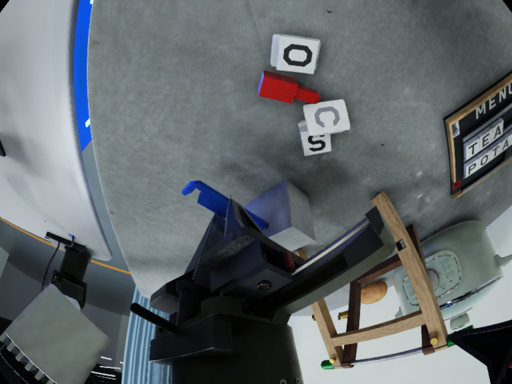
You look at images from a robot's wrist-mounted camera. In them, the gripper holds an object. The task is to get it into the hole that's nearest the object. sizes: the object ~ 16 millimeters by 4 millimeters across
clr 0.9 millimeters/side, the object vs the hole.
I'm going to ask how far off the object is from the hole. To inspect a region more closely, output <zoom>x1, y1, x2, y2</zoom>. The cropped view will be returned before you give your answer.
<zoom>190, 170, 290, 270</zoom>
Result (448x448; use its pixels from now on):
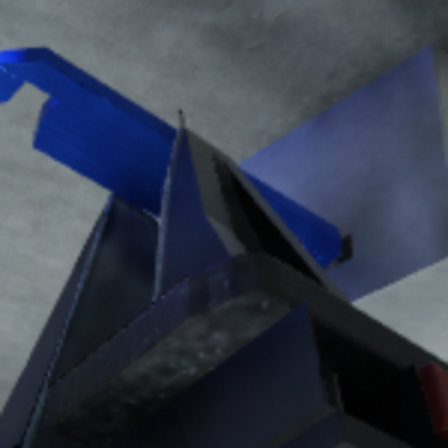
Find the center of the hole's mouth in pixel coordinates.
(319, 261)
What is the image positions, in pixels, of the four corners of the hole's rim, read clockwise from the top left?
(287, 265), (351, 233), (352, 257), (287, 289)
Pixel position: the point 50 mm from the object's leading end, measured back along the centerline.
(121, 147)
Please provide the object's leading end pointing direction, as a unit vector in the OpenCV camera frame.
[0.69, 0.48, 0.54]
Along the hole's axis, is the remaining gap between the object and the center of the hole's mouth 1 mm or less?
No
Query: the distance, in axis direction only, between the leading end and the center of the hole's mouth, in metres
0.003 m
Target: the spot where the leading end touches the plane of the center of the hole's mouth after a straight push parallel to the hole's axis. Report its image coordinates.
(329, 267)
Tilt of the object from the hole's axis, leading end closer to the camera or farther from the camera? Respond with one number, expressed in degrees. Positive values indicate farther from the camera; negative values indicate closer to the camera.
0.3
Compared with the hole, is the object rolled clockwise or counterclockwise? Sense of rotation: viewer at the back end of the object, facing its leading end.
Counterclockwise
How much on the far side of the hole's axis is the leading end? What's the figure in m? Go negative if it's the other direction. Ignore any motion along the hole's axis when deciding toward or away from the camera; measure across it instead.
-0.004
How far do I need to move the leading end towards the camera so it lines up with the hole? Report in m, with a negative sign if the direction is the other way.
-0.004
